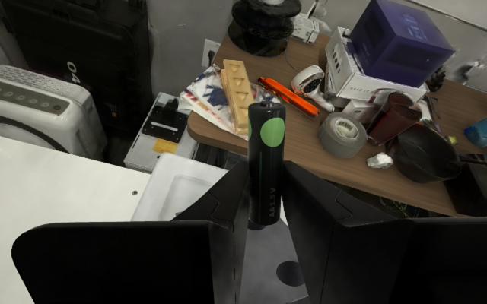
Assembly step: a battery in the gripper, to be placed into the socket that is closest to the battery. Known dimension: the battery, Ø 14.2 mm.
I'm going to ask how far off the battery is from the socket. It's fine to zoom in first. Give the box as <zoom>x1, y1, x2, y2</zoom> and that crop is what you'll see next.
<zoom>150, 74, 380, 304</zoom>
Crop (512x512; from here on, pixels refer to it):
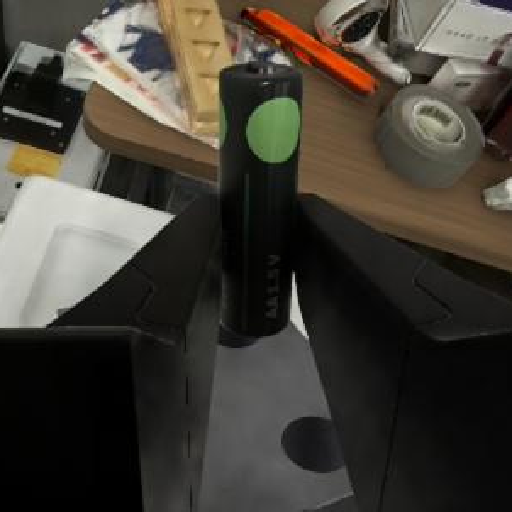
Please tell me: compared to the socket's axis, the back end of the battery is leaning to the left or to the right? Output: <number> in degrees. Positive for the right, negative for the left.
0.2
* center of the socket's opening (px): [316, 443]
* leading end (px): [253, 317]
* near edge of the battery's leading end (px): [250, 340]
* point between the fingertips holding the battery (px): [249, 220]
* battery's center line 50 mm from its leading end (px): [260, 66]
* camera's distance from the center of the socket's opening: 13.9 cm
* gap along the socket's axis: 30.4 mm
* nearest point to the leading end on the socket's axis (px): [325, 325]
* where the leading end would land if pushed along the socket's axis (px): [251, 434]
